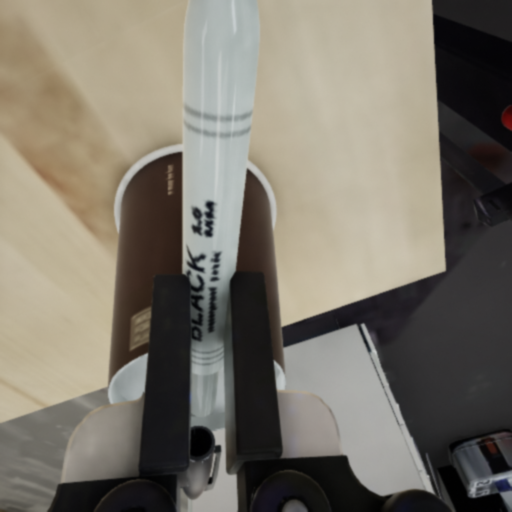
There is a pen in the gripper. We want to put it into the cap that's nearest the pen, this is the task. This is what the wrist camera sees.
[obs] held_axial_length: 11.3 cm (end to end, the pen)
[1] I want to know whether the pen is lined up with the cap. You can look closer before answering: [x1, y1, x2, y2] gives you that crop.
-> [120, 320, 290, 490]
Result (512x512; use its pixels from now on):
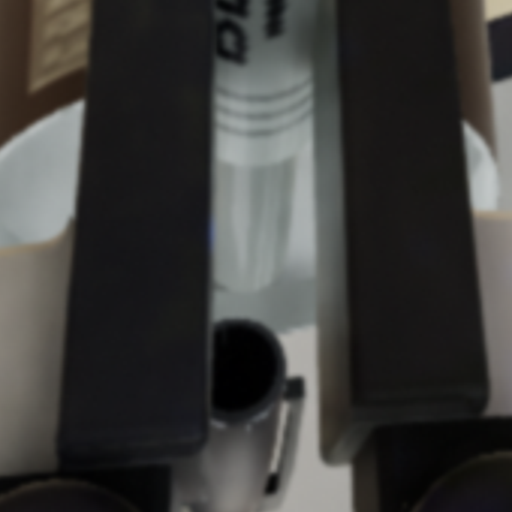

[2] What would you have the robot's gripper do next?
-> It's lined up and straight, so guide it straight in.
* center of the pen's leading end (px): [246, 251]
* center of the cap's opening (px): [235, 367]
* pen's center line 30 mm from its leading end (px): [255, 86]
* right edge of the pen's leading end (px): [288, 253]
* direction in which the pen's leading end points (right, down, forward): [-0.12, 0.75, 0.65]
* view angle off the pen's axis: 27 degrees
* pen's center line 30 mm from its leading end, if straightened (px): [261, 80]
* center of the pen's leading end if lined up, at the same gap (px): [245, 252]
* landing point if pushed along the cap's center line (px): [235, 366]
